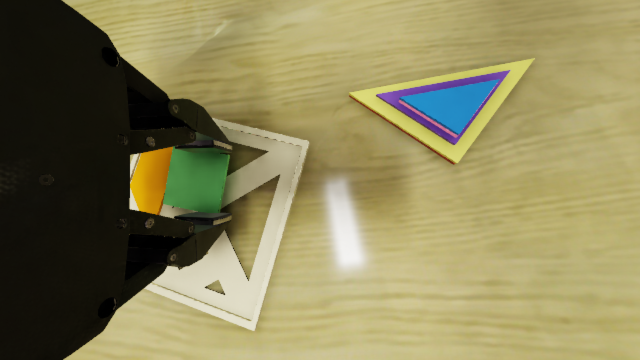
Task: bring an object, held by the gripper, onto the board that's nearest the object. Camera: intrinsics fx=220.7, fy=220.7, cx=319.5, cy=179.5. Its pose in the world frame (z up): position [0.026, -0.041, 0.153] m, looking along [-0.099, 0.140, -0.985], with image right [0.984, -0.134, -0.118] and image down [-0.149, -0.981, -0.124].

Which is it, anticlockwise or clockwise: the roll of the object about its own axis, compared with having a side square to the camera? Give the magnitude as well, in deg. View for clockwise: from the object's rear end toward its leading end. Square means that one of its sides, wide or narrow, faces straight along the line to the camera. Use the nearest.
Clockwise, 8 deg

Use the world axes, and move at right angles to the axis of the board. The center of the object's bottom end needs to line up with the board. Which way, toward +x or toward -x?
-x

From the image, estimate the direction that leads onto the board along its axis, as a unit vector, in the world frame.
[0.00, 0.00, -1.00]

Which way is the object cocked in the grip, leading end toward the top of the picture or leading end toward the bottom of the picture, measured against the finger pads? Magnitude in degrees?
Can't tell exactly from this view: somewhere between 17 deg up and 58 deg down. A closer look or another angle would help.

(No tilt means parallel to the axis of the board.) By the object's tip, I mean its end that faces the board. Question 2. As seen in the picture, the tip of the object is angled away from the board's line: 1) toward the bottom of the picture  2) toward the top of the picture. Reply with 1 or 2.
2

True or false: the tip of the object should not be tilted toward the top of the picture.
True

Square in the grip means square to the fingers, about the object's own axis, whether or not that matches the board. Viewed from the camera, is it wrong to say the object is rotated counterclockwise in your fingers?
Yes

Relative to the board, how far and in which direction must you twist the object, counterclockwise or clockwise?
Twist it 5° clockwise.

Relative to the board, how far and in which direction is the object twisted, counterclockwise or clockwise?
It's twisted 5° counterclockwise.

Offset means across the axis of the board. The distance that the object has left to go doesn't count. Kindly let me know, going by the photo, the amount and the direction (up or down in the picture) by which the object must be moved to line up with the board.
Down, 19 mm

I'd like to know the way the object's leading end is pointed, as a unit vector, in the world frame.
[0.02, 0.10, -0.99]

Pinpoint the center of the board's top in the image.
(199, 206)

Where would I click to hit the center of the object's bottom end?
(197, 179)

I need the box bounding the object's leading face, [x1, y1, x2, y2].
[165, 145, 230, 215]

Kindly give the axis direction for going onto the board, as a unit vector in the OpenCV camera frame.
[0.12, 0.12, 0.99]

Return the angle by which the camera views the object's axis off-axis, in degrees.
36 deg

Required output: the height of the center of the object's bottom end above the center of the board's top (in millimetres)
6 mm

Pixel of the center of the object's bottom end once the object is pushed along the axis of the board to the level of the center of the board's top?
(202, 180)

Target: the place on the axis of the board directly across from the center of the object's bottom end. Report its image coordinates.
(194, 206)
